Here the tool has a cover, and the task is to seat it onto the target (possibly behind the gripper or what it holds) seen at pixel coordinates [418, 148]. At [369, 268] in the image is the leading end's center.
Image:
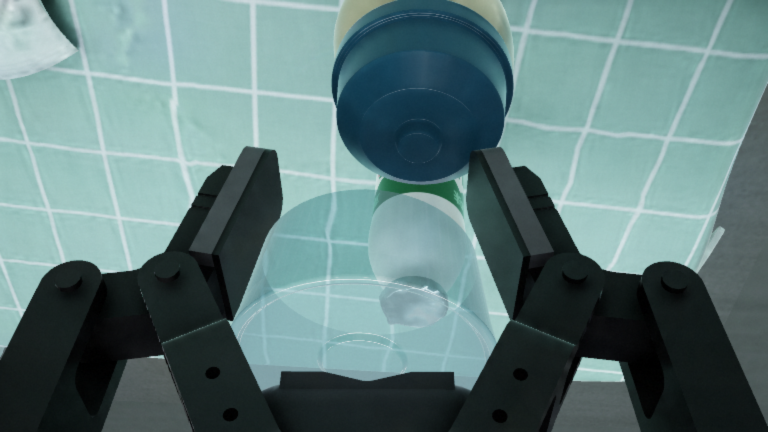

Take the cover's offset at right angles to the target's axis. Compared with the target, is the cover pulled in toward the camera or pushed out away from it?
Pushed out
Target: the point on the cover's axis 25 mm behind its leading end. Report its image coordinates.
[362, 362]
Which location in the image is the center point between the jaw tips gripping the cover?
[374, 173]
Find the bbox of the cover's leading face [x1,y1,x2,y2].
[261, 188, 477, 334]
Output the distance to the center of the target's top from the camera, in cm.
19.1 cm
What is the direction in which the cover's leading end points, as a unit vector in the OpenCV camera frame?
[0.04, -0.70, 0.72]
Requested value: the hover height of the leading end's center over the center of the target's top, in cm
3.32 cm
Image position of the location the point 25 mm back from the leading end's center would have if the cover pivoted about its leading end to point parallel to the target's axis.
[359, 363]
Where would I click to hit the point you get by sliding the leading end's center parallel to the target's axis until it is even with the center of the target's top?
[379, 169]
